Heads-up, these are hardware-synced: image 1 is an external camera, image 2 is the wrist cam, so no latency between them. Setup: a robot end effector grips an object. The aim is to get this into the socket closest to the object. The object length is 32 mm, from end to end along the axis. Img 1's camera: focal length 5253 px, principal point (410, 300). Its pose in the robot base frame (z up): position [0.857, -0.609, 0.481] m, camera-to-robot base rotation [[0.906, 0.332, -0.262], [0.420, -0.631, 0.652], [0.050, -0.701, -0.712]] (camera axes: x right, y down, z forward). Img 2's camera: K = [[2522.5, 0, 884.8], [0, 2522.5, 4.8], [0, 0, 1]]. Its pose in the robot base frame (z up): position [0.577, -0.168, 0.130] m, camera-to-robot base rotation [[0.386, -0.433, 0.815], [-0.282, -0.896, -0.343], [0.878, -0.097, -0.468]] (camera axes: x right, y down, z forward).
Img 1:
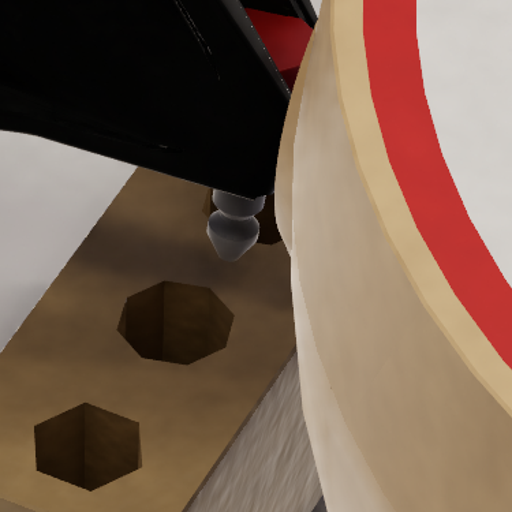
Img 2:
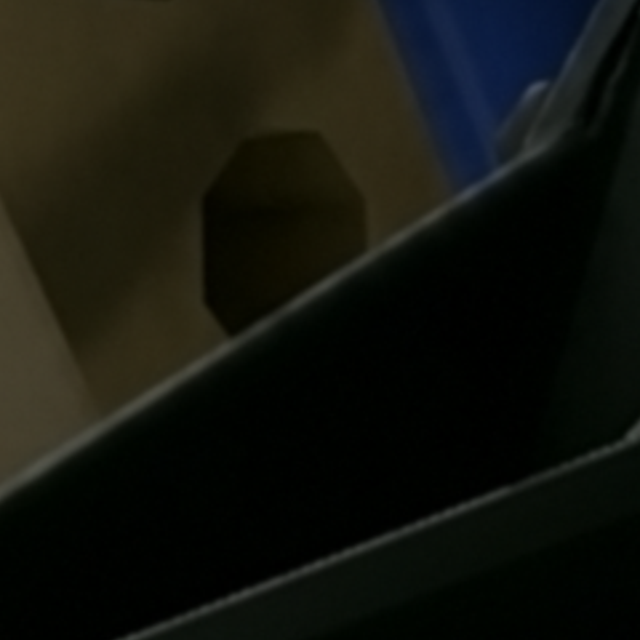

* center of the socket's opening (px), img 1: (175, 322)
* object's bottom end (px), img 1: (228, 256)
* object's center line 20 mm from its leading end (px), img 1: (253, 118)
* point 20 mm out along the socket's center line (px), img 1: (179, 201)
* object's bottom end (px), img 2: (505, 153)
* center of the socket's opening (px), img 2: (288, 249)
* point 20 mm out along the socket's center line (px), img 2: (591, 229)
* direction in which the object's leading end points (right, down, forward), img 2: [-0.83, 0.27, 0.48]
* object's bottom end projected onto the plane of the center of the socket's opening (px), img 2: (333, 168)
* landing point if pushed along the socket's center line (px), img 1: (225, 327)

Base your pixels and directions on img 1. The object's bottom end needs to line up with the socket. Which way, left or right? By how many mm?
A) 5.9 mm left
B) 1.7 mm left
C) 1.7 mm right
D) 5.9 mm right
A

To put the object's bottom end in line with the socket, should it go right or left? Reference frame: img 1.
left

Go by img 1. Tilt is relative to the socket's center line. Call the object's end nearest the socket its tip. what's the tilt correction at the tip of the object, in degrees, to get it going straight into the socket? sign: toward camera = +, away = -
-7.9°

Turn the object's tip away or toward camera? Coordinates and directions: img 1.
away

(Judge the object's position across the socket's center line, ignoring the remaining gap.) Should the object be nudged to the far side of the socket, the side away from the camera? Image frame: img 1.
Yes

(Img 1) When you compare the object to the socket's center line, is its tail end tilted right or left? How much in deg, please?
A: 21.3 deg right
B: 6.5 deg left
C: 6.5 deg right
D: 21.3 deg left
C

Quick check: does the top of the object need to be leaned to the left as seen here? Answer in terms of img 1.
Yes.

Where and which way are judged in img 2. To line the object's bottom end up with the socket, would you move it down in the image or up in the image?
down

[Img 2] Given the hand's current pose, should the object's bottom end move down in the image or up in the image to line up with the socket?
down

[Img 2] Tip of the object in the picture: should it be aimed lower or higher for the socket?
higher

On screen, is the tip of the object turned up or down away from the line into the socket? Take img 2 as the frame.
down
